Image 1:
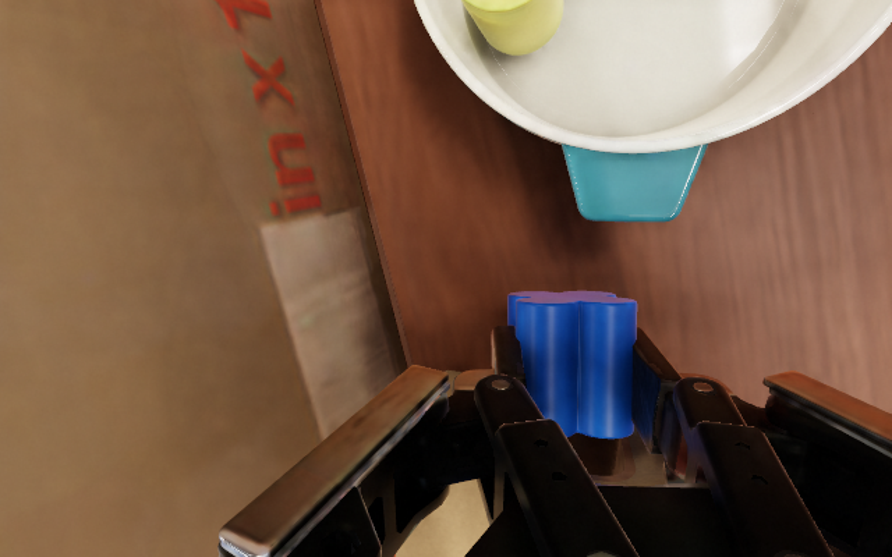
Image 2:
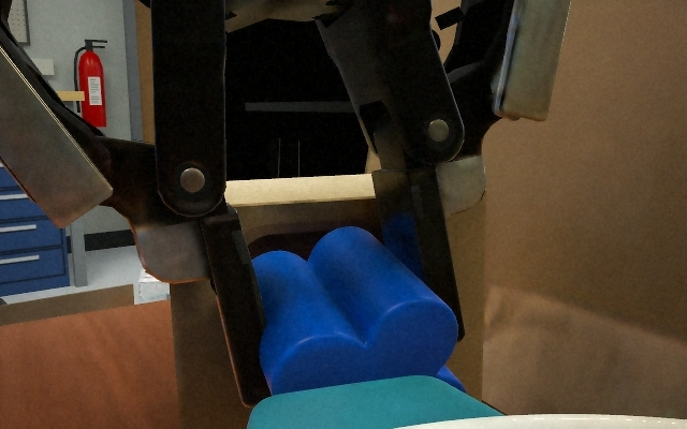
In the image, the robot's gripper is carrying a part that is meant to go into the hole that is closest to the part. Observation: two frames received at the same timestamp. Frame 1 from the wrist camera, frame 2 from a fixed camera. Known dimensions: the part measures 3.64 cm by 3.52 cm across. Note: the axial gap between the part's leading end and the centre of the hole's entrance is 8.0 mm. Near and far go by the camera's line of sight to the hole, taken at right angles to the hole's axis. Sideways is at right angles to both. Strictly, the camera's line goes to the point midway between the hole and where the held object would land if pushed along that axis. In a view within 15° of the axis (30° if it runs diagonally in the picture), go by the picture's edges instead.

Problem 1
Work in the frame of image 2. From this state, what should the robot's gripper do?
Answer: Swing the part's tail end 10 degrees toward the viewer, pivoting on its leading end. Roll it 14 degrees clockwise, as seen from its tail end. Move the part 1.0 mm to the left and 1.4 mm away from the viewer. Then slide it straight in.

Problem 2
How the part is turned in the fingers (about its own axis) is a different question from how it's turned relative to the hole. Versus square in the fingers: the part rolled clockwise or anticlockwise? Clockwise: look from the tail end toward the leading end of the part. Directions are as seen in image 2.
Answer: Anticlockwise
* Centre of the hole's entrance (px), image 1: (564, 439)
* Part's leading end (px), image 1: (566, 419)
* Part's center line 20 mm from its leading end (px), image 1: (567, 358)
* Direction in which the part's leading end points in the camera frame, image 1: [0.00, 1.00, 0.07]
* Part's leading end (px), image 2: (317, 303)
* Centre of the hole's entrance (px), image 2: (310, 300)
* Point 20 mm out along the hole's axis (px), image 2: (327, 328)
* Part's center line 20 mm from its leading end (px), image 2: (343, 345)
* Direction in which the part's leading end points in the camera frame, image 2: [-0.32, -0.31, 0.90]
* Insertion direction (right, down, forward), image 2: [-0.24, -0.17, 0.96]
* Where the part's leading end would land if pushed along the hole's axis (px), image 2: (311, 293)
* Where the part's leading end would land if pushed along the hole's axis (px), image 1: (563, 441)
